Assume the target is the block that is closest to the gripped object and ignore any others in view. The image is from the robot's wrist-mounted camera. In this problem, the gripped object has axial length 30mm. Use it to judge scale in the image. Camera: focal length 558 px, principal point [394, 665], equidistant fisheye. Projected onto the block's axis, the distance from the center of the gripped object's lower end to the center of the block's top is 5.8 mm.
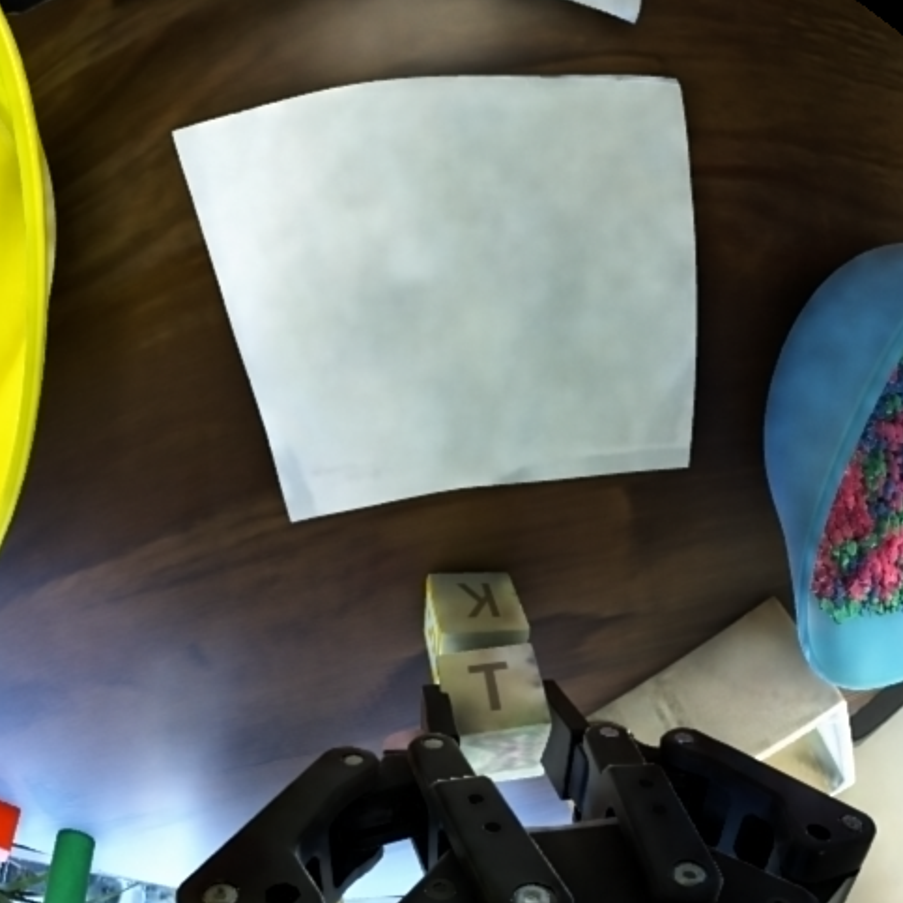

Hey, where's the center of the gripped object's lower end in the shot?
[484, 678]
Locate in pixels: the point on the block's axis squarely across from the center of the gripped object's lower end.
[485, 675]
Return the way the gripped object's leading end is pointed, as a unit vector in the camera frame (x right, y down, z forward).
[-0.04, -0.75, 0.66]
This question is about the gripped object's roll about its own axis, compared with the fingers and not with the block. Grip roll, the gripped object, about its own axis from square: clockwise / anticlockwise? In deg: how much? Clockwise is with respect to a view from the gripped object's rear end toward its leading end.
anticlockwise, 8°
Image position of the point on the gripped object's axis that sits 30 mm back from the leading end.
[498, 756]
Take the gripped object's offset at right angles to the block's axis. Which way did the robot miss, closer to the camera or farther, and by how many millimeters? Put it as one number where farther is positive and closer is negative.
+1.5 mm
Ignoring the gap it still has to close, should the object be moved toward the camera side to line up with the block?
Yes
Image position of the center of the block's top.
[481, 662]
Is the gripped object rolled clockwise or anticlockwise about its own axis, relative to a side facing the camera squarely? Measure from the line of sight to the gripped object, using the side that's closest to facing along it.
clockwise
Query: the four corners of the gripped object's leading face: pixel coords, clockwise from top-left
[435, 653], [531, 641], [527, 700], [442, 711]
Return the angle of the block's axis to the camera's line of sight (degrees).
50°
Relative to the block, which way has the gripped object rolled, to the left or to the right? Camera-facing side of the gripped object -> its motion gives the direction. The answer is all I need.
left
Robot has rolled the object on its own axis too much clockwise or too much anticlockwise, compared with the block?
anticlockwise
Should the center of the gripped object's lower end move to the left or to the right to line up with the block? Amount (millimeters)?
right, 0.4 mm
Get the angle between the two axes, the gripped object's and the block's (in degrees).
3°
